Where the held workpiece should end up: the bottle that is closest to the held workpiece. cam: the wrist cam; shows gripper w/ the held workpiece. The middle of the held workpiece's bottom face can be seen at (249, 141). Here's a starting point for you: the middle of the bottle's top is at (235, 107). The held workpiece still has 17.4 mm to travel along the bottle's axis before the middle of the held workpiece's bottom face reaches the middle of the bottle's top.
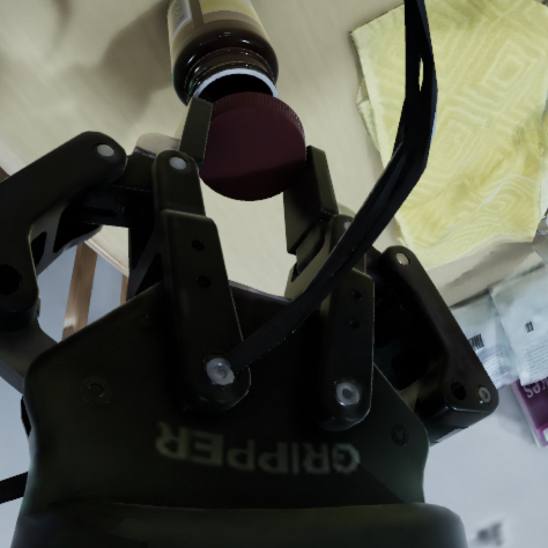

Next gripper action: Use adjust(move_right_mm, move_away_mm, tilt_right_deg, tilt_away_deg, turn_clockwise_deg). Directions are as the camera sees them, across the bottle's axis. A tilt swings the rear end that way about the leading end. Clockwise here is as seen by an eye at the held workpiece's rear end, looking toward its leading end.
adjust(-1.7, -3.5, 9, 12, 0)
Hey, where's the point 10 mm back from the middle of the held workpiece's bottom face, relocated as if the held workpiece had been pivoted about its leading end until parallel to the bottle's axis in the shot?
(254, 160)
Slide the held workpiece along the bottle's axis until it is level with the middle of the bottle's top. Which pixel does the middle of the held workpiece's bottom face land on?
(240, 112)
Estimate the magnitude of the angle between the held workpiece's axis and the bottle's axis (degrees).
15
